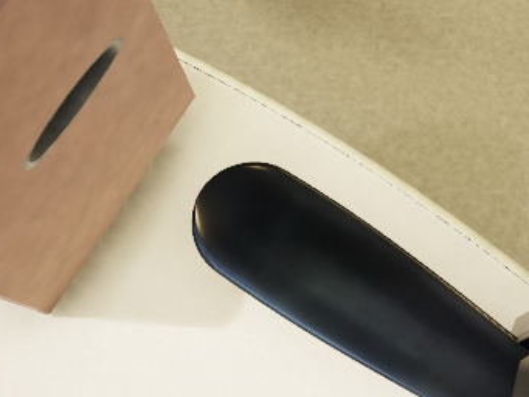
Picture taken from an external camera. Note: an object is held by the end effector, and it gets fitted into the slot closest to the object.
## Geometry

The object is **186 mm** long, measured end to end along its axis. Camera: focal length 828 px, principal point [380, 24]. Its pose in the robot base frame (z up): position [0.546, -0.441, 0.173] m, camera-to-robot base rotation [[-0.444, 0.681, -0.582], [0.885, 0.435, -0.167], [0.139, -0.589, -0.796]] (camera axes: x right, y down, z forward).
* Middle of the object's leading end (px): [202, 188]
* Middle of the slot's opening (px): [75, 101]
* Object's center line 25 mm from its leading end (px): [328, 270]
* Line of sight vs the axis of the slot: 65.0°
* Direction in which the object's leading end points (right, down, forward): [-0.84, -0.54, 0.03]
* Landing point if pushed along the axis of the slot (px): [89, 126]
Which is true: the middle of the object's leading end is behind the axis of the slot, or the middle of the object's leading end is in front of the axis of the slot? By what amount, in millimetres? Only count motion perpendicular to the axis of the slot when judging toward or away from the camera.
10.3 mm behind
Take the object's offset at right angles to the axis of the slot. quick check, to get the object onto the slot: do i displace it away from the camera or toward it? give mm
toward the camera, 10.3 mm
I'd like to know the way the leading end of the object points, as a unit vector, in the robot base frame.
[-0.01, -0.99, 0.17]
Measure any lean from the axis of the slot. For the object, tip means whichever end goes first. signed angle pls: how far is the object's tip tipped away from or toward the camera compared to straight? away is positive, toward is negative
-9.0°
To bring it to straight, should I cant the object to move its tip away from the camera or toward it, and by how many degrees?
Tip away from the camera, 9.0°
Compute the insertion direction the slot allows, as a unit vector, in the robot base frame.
[0.00, -1.00, 0.00]
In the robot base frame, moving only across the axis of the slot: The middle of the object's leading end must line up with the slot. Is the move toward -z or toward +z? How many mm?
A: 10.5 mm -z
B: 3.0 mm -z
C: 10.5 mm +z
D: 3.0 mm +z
C
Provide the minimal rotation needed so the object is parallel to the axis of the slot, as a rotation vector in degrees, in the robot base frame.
[10, 0, 1]
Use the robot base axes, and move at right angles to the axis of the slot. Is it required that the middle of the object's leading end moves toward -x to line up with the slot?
No
